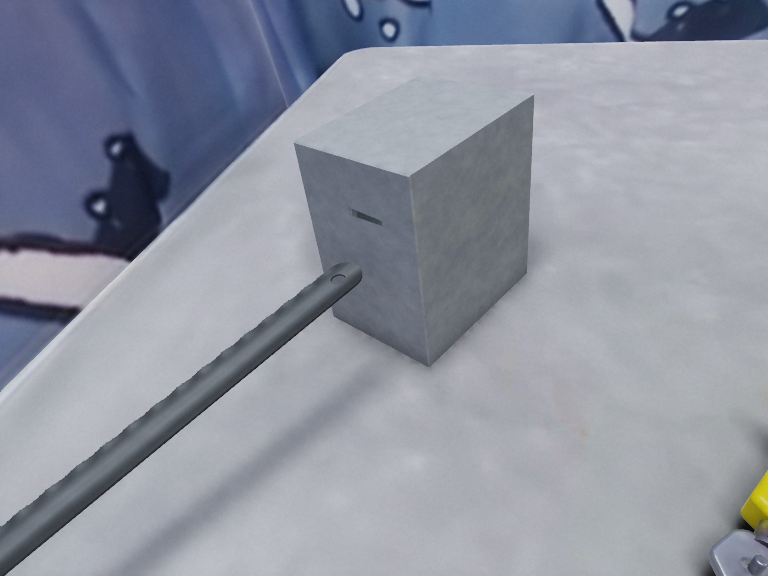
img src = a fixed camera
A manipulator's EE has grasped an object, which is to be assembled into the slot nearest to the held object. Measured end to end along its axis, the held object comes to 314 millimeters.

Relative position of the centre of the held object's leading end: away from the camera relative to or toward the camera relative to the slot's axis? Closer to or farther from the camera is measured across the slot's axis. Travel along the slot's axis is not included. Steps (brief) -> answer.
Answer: Leading end at [357, 265], slot at [366, 218]
Gap along the axis ≈ 13.8 mm
Pushed straight in, it lands at [391, 240]
Its miss has a component of 7.5 px toward the camera
Scale that way ≈ 2.09 px/mm
Offset = 7.5 / 2.09 = 3.6 mm
=> toward

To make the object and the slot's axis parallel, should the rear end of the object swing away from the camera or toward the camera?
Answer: toward

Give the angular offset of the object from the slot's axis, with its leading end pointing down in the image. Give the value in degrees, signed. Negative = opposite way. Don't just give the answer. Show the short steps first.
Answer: Leading end at [357, 265]
50 mm back along its center line: [200, 391]
If it were straight, that would be at [198, 381]
The difference has a component of 10.2 px down in the image
At about 4.5 px/mm, that's 10.2 / 4.5 = 2.3 mm
Its rear end leans asin(2.3 / 50) = 3° that way, so its leading end points up in the image
=> -3

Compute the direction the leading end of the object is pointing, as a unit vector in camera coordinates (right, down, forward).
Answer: [0.69, -0.59, 0.42]

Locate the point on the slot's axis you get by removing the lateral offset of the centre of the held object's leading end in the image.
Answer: [331, 242]

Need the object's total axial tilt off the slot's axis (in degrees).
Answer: 8°
